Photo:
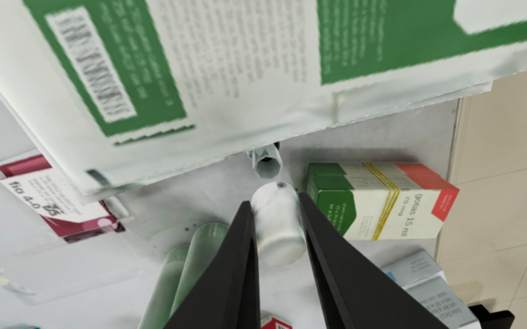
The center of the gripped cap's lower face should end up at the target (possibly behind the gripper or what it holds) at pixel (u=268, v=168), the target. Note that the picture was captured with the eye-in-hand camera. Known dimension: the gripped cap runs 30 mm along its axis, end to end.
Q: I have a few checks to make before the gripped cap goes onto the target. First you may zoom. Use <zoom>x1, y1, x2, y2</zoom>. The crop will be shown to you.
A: <zoom>200, 110, 370, 280</zoom>
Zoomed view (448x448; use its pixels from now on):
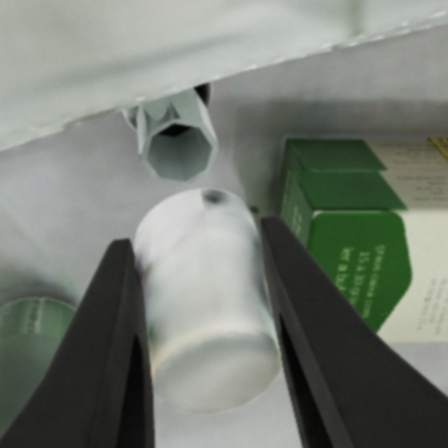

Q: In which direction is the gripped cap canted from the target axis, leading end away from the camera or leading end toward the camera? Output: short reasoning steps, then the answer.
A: Leading end at (193, 234)
20 mm back along its center line: (208, 322)
If it were straight, that would be at (208, 312)
The difference has a component of 10.4 px away from the camera
At about 5.09 px/mm, that's 10.4 / 5.09 = 2.0 mm
Its tail end leans asin(2.0 / 20) = 6° that way, so its leading end points toward the camera
=> toward

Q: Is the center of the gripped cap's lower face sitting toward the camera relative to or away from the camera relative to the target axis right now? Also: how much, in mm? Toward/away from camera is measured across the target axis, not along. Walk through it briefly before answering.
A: Leading end at (193, 234), target at (179, 153)
Gap along the axis ≈ 27.6 mm
Pushed straight on, it lands at (180, 161)
Its miss has a component of 8.2 px away from the camera
Scale that way ≈ 4.02 px/mm
Offset = 8.2 / 4.02 = 2.0 mm
=> away, 2.0 mm
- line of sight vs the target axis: 28°
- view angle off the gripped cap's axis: 41°
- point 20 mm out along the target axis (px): (188, 202)
